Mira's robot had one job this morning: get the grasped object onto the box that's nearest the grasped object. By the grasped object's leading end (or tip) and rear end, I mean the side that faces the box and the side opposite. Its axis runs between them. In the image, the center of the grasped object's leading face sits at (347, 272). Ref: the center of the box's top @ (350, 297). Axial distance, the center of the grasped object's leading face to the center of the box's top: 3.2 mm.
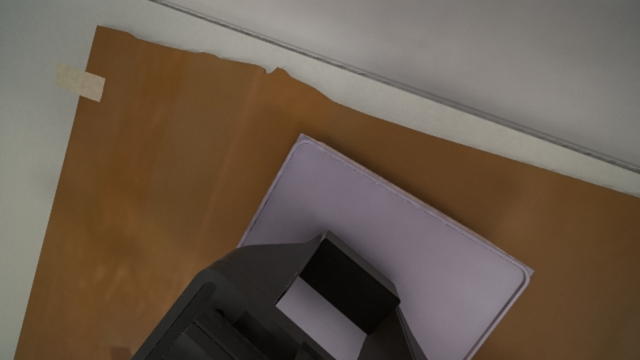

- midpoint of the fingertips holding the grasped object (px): (351, 273)
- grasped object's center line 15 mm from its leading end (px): (347, 283)
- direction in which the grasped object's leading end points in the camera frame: [0.12, -0.06, 0.99]
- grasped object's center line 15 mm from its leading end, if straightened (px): (347, 284)
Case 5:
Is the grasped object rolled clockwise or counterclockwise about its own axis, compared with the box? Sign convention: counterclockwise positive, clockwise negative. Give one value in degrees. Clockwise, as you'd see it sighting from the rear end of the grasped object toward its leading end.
-8
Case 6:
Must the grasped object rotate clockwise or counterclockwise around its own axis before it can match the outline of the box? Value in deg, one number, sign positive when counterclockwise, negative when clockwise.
8
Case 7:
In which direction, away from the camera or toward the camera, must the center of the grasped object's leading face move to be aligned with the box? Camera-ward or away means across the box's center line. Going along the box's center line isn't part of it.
away
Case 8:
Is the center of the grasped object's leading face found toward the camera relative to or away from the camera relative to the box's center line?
toward
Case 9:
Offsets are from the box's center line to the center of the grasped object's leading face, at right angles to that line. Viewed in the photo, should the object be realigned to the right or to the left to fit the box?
Right
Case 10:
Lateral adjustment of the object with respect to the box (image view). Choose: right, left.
Right
